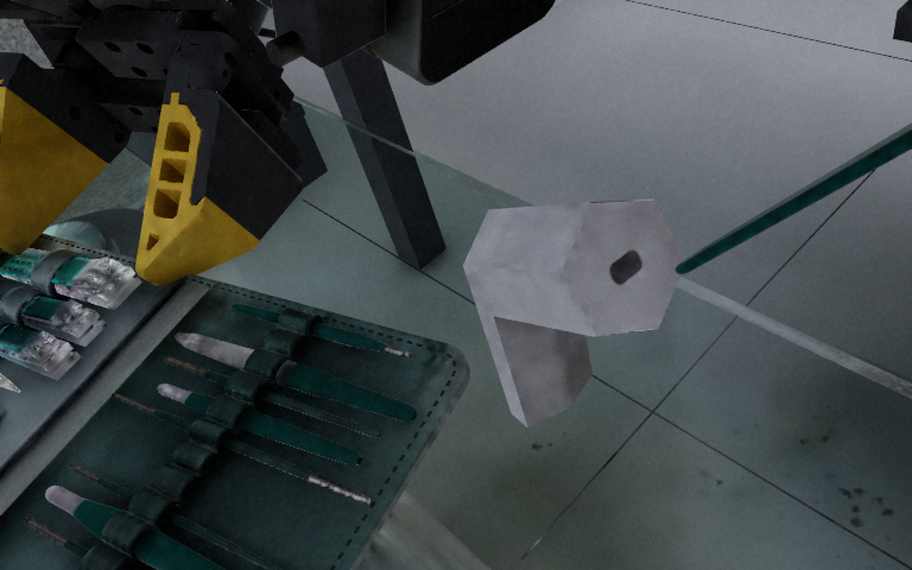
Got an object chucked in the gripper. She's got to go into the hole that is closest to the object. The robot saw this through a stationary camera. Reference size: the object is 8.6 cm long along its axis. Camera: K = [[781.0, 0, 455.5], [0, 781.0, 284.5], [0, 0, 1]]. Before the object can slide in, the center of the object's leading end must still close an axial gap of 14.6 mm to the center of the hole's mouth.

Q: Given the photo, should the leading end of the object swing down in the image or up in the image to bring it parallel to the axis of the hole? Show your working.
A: Leading end at [679, 269]
30 mm back along its center line: [820, 187]
If it were straight, that would be at [829, 278]
The difference has a component of 90.8 px up in the image
At about 7.55 px/mm, that's 90.8 / 7.55 = 12.0 mm
Its rear end leans asin(12.0 / 30) = 24° that way, so its leading end points down in the image
Answer: up
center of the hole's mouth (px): [626, 267]
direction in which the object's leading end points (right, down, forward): [-0.39, 0.35, 0.85]
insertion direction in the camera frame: [-0.40, -0.05, 0.92]
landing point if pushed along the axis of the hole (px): [626, 267]
